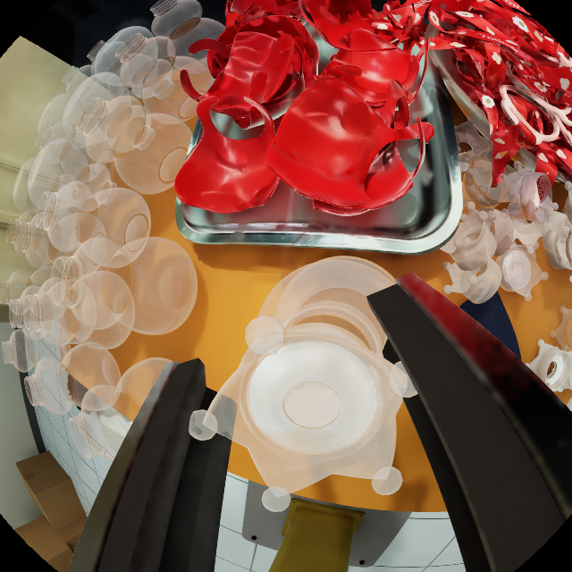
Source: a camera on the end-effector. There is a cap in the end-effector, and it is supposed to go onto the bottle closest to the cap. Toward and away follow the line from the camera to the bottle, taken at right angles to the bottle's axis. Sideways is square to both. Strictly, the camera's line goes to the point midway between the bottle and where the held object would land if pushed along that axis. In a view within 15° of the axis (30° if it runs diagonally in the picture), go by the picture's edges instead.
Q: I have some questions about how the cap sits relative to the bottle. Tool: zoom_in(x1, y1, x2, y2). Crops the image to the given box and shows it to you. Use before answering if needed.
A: zoom_in(230, 280, 450, 500)
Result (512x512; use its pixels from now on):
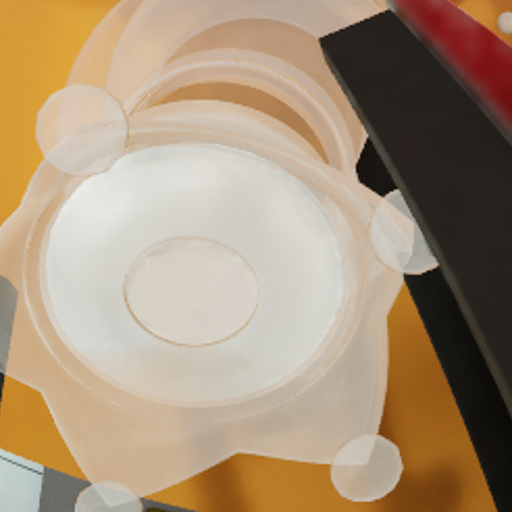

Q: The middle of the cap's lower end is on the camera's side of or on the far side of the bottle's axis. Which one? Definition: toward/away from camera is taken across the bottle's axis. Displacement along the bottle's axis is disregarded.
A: far side

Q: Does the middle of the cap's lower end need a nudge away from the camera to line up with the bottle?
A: no

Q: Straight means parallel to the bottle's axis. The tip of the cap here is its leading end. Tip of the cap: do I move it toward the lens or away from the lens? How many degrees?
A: Away from the lens, 2°

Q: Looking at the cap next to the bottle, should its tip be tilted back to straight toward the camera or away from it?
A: Its tip should be tilted back away from the camera.

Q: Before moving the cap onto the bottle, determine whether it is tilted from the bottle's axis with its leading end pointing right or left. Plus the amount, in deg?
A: left, 8°

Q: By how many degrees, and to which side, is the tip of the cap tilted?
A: 8° to the left

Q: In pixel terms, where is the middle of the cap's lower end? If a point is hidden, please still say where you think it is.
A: [200, 239]

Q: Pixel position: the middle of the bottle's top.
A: [213, 200]

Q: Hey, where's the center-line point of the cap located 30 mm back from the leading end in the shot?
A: [174, 380]

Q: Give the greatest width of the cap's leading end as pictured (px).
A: 285 px

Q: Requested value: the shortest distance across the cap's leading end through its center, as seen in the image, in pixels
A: 254 px

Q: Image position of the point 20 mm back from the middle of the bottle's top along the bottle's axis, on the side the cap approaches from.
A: [184, 252]

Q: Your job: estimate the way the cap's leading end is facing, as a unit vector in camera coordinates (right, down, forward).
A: [0.18, -0.06, 0.98]

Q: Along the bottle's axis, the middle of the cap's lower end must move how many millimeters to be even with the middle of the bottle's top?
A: 3.6 mm

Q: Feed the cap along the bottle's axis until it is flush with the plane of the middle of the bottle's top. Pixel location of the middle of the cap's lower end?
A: [204, 231]
